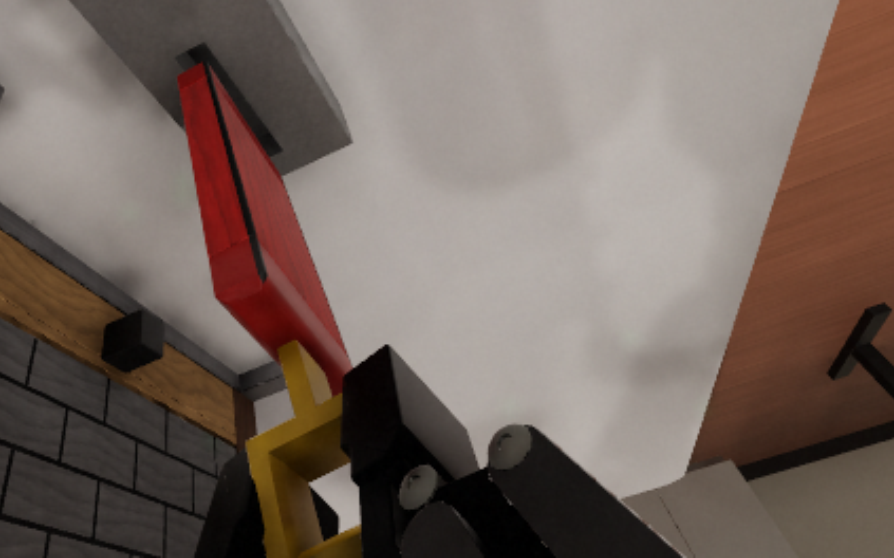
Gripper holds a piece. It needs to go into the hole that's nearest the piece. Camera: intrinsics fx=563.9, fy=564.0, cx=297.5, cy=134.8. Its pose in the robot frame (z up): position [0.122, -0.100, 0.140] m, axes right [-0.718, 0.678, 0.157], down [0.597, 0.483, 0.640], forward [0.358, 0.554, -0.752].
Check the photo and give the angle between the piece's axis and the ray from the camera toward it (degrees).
34°

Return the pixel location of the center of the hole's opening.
(233, 108)

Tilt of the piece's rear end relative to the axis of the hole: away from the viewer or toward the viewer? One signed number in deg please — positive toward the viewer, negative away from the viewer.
+5

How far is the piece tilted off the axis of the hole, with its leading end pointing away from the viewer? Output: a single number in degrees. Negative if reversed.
+5

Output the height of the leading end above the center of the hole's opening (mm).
8.8 mm

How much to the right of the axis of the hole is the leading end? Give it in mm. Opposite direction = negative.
-0.8

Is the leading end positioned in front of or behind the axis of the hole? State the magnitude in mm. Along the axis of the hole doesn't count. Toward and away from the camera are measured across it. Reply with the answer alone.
in front, 0.1 mm

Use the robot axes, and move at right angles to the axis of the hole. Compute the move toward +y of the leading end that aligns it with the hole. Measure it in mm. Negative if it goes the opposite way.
+0.6

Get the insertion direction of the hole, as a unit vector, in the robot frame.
[0.00, 0.00, -1.00]

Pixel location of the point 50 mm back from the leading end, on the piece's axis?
(276, 275)

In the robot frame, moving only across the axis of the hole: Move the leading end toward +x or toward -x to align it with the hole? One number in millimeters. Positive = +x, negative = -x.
-0.5

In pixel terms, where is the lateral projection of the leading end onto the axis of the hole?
(235, 128)

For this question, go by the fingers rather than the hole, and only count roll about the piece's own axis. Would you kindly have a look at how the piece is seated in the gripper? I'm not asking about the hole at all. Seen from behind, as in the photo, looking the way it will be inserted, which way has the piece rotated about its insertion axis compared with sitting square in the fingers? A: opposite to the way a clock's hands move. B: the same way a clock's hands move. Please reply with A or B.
B

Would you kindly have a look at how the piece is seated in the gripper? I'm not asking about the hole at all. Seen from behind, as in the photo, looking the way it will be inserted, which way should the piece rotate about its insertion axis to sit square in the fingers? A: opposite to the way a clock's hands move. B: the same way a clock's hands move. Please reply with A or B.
A

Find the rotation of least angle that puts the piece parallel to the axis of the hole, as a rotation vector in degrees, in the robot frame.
[0, 8, 0]

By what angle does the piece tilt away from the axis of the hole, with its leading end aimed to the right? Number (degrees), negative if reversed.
-6

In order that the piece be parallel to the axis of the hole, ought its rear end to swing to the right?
no

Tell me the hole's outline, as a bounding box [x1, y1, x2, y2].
[173, 41, 283, 163]

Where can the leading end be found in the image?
(232, 128)

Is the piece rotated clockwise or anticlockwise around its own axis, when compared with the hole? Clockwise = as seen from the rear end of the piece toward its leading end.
clockwise

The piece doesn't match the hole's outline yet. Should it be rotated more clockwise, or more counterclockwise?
It should be rotated more counterclockwise.

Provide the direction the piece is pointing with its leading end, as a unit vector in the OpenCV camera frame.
[-0.25, -0.55, 0.79]

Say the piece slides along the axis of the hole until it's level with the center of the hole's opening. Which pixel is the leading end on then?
(230, 108)

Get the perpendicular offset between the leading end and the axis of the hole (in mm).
0.8 mm
